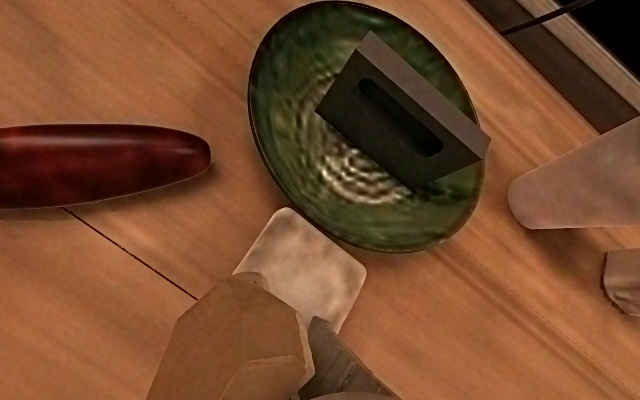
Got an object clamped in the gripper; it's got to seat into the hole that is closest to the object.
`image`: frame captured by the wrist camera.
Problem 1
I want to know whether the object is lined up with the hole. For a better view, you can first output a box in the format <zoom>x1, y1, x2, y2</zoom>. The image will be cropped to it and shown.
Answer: <zoom>250, 0, 560, 310</zoom>
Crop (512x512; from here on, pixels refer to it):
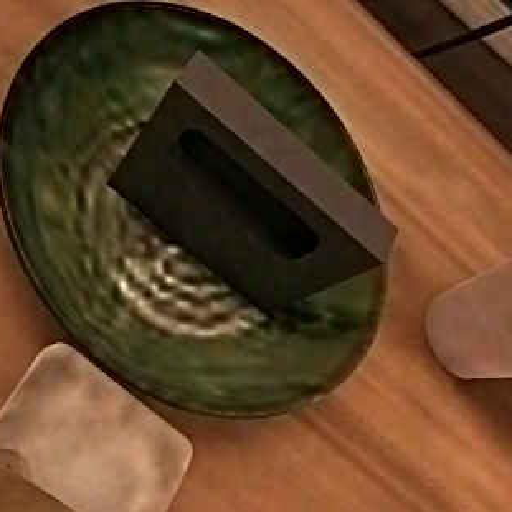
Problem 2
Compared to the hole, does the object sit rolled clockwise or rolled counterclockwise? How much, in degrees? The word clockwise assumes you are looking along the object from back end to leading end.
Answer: 5.0 degrees clockwise
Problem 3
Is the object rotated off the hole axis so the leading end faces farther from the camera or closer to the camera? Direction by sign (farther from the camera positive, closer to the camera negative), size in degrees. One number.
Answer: -0.5
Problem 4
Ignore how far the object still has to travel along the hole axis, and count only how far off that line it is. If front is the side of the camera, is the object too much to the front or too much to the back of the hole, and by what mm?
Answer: Too much to the back, 26.9 mm.
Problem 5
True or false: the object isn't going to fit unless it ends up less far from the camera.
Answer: True
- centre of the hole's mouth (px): (242,198)
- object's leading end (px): (124,394)
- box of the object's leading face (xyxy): [54, 340, 190, 443]
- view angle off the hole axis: 45.6 degrees
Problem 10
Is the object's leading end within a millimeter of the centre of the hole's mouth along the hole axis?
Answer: no
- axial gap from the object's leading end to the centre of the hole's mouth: 91.2 mm
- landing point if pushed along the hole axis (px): (220,235)
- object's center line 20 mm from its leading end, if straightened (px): (97,438)
